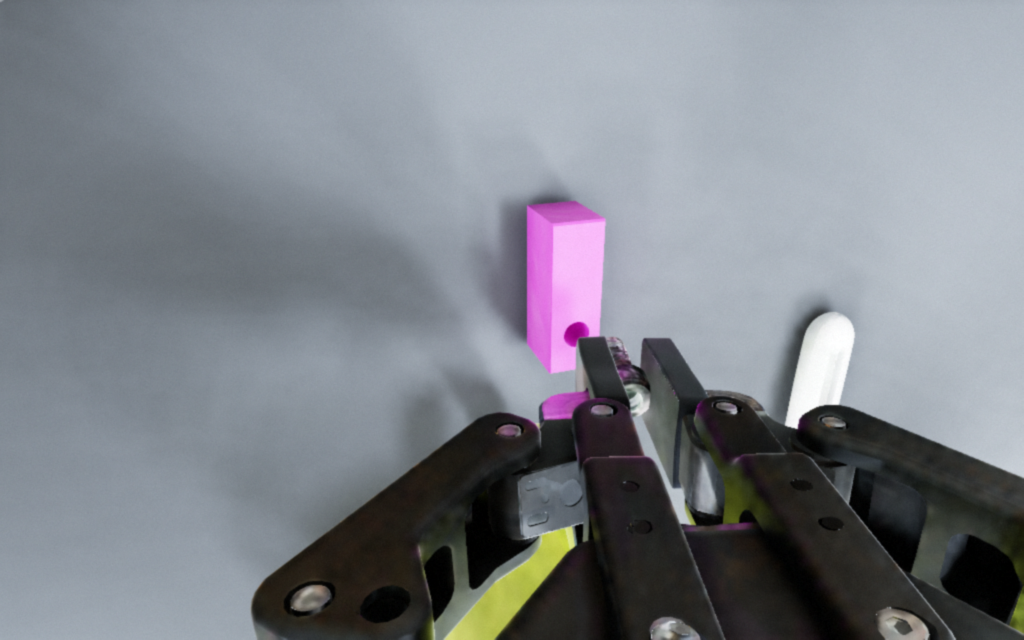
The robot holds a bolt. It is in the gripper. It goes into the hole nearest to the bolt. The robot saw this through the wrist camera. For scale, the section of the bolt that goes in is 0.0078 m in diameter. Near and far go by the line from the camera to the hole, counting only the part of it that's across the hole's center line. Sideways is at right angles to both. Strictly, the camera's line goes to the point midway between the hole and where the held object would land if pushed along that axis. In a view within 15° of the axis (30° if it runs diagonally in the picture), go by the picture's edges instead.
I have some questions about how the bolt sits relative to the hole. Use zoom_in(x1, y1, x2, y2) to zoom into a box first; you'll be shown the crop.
zoom_in(530, 260, 680, 410)
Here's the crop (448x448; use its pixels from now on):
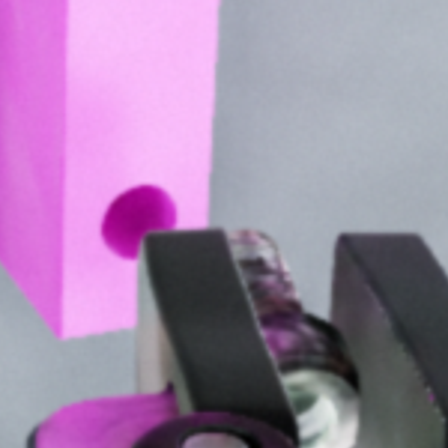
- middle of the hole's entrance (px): (139, 222)
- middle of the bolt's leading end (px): (240, 263)
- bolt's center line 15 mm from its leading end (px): (274, 357)
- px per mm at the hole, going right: 9.6
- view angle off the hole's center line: 35 degrees
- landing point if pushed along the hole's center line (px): (162, 186)
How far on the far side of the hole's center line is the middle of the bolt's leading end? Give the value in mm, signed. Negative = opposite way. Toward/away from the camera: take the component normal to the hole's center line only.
-1
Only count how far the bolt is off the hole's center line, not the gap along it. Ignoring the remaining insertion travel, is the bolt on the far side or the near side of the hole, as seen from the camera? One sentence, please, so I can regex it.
It is on the near side.
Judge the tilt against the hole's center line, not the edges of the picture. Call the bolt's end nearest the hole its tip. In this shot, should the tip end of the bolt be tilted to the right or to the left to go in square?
It should be tilted to the left.
